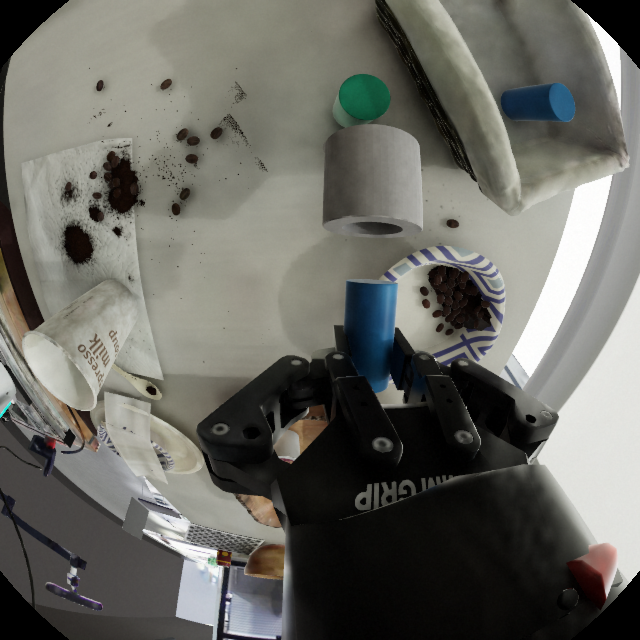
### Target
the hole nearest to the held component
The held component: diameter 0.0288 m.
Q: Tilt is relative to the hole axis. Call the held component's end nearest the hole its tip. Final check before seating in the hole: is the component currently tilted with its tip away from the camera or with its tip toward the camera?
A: It is tilted with its tip 6° toward the camera.
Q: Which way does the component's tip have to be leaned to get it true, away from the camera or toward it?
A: Away
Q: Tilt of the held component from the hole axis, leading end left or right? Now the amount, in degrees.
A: Right, 1°
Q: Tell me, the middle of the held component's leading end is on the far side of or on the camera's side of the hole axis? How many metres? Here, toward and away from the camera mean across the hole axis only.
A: Can't tell exactly from this view: probably between 0.003 m to the camera's side and 0.008 m to the far side. A closer look or another angle would help.
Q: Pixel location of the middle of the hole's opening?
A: (372, 228)
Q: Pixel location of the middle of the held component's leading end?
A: (372, 281)
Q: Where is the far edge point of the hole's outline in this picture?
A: (372, 234)
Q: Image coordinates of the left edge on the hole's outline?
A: (342, 228)
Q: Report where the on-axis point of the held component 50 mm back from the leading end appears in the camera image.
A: (366, 367)
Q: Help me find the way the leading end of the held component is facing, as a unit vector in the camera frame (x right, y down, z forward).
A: [0.03, -0.97, -0.23]
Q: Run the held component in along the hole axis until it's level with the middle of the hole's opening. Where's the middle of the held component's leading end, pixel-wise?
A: (373, 230)
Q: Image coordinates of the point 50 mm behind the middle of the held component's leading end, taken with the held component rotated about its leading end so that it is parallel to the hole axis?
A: (367, 370)
